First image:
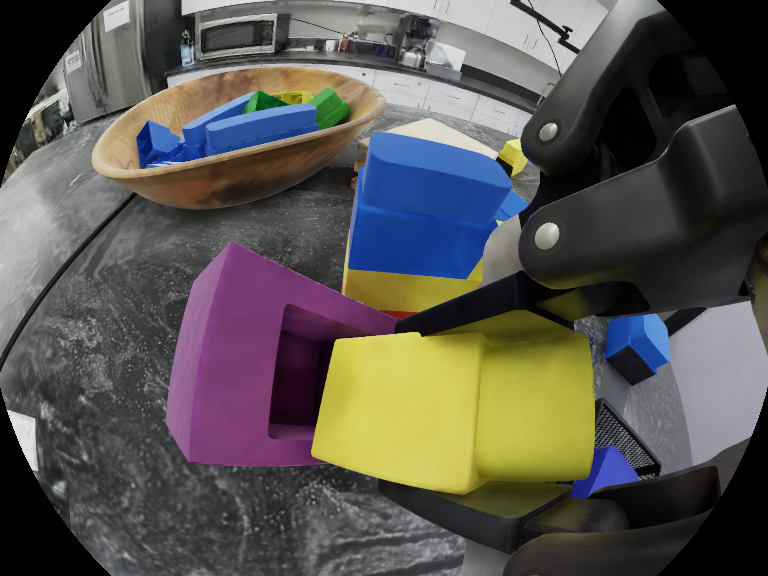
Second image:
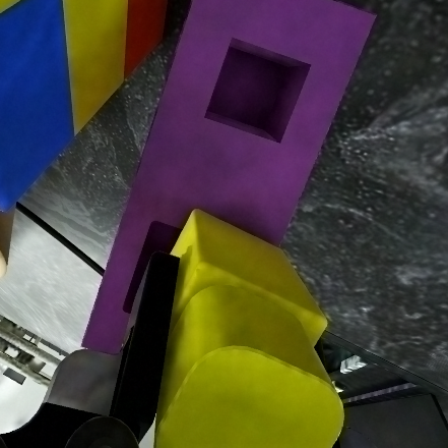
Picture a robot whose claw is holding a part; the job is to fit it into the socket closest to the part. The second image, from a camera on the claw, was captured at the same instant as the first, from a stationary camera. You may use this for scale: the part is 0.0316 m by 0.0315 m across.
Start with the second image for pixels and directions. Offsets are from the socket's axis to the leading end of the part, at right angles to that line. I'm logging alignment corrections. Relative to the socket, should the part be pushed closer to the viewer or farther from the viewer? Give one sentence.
It should be pushed farther from the viewer.
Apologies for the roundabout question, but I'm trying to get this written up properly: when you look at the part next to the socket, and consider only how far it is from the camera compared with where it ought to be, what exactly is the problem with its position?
It's too close to the camera
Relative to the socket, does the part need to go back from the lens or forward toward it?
Back from the lens, 6 mm.
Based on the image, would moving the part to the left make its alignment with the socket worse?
No
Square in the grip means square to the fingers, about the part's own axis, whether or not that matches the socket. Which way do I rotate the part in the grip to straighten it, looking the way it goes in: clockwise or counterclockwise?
counterclockwise
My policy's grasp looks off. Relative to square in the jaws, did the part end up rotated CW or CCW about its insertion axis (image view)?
CW
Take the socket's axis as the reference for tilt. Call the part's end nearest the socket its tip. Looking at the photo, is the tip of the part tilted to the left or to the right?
To the left.
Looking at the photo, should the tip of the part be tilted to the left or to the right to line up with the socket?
To the right.
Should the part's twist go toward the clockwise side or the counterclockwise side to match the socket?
counterclockwise
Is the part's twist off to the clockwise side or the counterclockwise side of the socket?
clockwise
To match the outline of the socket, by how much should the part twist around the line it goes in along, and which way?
Anticlockwise, 8°.
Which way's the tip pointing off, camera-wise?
Away from the camera.
